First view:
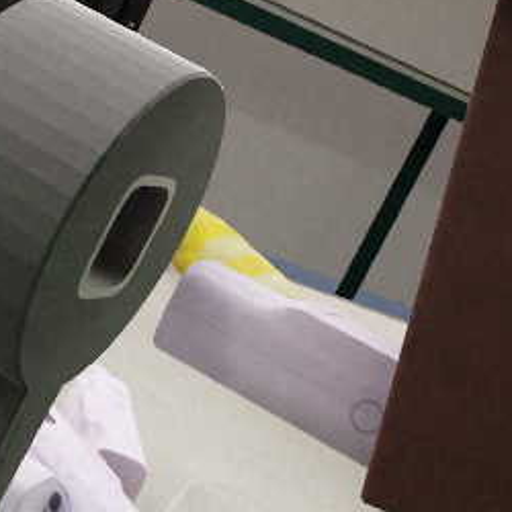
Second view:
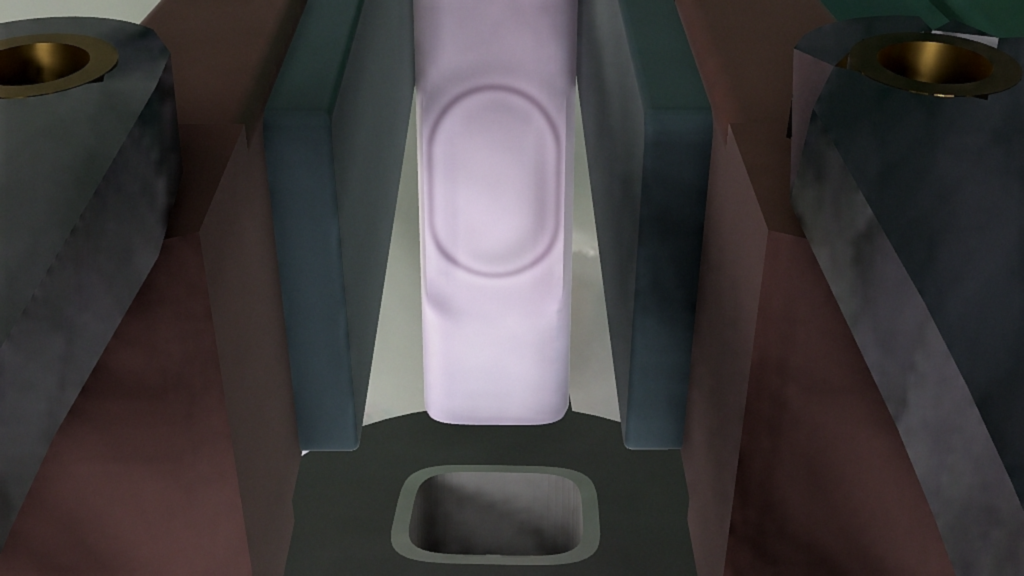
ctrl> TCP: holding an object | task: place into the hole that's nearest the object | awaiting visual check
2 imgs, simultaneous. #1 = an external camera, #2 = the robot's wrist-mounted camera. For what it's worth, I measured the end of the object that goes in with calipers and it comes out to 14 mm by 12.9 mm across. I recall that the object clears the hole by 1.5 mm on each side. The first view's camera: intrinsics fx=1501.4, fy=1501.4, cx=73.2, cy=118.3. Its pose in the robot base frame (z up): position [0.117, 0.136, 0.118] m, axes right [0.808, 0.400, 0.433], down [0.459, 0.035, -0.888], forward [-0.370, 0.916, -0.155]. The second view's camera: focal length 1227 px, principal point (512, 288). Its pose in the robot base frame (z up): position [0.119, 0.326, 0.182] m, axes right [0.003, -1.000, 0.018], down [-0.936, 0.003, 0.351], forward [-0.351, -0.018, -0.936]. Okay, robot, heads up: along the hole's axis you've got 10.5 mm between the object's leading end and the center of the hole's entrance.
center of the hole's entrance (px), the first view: (128, 236)
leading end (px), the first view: (181, 300)
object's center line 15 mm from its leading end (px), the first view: (279, 355)
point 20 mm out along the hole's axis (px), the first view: (254, 311)
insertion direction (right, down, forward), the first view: [-0.81, -0.46, 0.37]
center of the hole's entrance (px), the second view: (497, 511)
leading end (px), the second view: (497, 399)
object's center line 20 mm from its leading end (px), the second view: (496, 207)
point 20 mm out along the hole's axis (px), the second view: (496, 325)
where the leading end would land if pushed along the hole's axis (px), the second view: (497, 492)
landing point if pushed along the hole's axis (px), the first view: (116, 261)

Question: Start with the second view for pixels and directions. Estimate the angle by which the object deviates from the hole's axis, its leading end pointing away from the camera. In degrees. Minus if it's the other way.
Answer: 2

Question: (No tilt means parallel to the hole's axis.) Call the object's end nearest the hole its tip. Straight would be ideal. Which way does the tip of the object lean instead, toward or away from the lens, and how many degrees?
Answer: Away from the lens, 2°

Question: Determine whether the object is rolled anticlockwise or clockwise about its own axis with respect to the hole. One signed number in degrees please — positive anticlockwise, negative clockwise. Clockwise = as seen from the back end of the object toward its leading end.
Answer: 1

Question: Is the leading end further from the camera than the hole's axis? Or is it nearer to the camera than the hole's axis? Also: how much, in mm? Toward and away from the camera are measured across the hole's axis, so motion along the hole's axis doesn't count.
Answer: further, 3.8 mm
